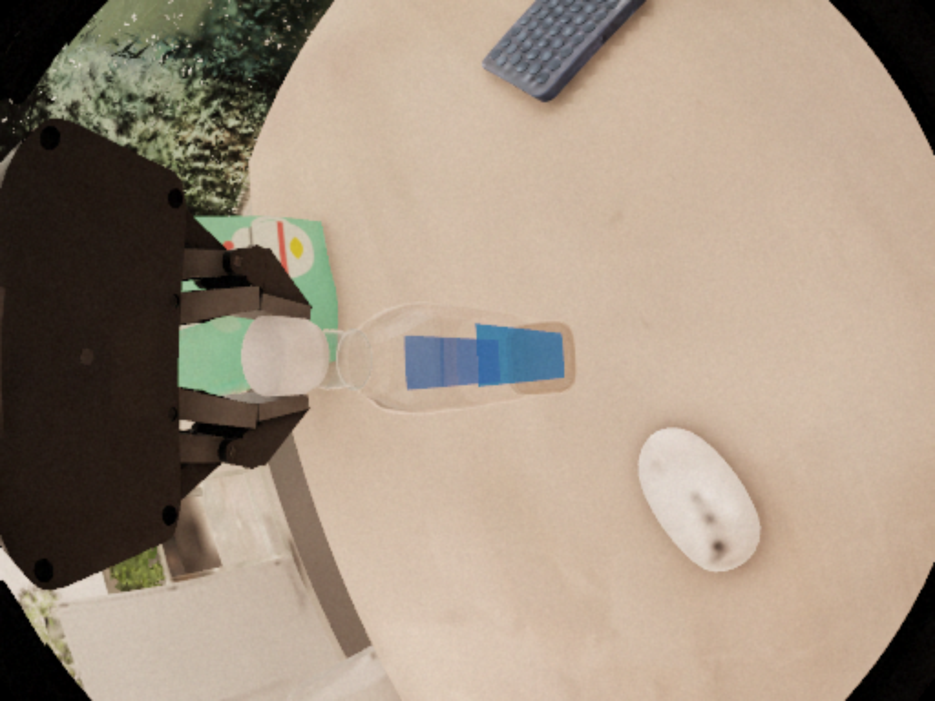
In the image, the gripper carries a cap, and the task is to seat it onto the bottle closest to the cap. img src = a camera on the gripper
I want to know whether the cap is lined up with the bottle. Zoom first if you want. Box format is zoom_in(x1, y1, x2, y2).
zoom_in(200, 260, 390, 450)
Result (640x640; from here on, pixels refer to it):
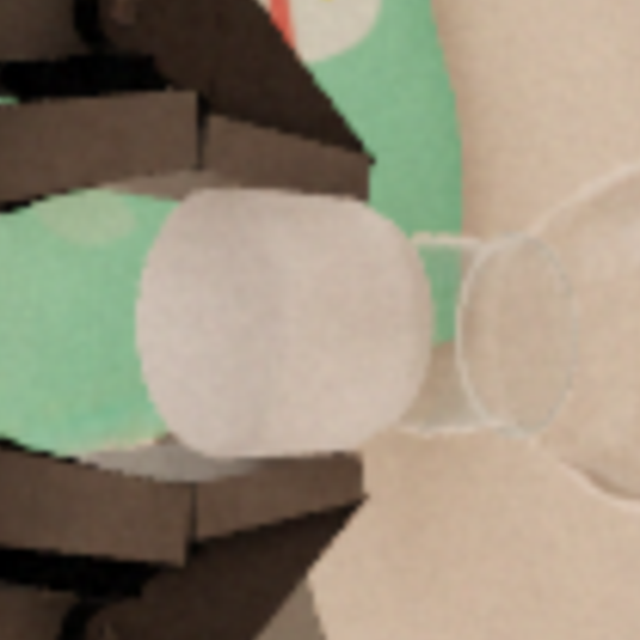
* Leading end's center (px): (355, 322)
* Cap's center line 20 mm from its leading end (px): (233, 322)
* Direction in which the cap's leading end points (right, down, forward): [0.41, 0.02, 0.91]
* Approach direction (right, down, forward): [0.64, 0.01, 0.77]
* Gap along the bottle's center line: 8.8 mm
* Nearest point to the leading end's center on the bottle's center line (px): (354, 335)
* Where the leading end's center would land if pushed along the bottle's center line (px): (414, 323)

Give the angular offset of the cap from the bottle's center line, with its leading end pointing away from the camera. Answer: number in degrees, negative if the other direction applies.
15
